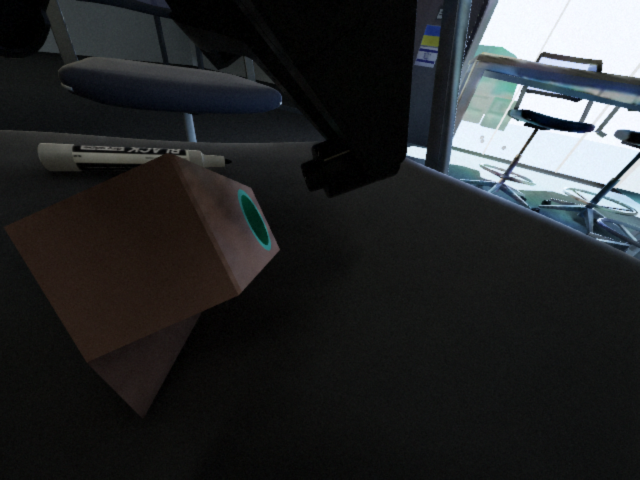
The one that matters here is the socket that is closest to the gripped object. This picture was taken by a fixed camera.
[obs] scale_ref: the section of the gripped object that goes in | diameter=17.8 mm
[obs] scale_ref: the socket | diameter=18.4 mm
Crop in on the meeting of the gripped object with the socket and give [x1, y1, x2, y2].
[170, 80, 400, 310]
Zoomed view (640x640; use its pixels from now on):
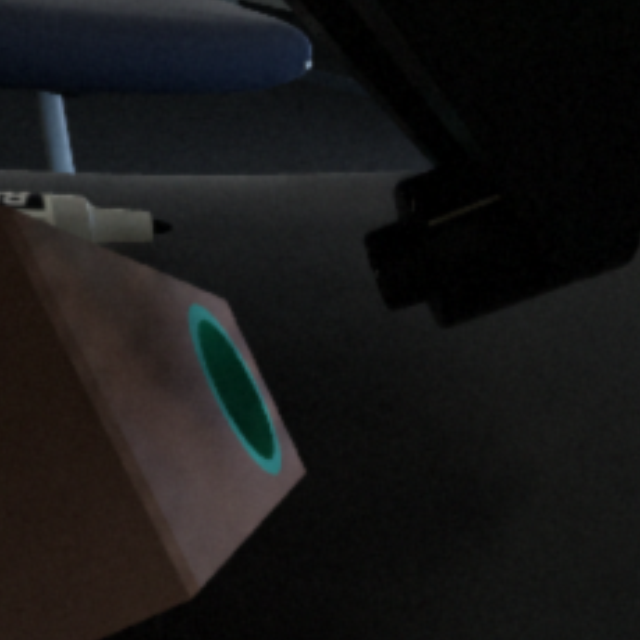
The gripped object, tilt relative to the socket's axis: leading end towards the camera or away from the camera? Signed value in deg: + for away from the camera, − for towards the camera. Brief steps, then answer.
Leading end at [375, 275]
10 mm back along its center line: [454, 246]
If it were straight, that would be at [452, 240]
The difference has a component of 0.3 px away from the camera
At about 1.37 px/mm, that's 0.3 / 1.37 = 0.2 mm
Its back end leans asin(0.2 / 10) = 1° that way, so its leading end points towards the camera
Answer: -1
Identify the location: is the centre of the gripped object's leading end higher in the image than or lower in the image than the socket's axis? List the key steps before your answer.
Leading end at [375, 275], socket at [238, 390]
Gap along the axis ≈ 20.8 mm
Pushed straight in, it lands at [216, 346]
Its miss has a component of 49.7 px up in the image
Scale that way ≈ 8.53 px/mm
Offset = 49.7 / 8.53 = 5.8 mm
Answer: higher
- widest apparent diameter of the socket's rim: 156 px
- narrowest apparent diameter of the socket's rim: 35 px
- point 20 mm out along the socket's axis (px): [389, 323]
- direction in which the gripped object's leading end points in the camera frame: [-0.94, 0.34, -0.02]
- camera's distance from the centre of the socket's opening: 8.1 cm
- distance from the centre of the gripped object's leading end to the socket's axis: 5.8 mm
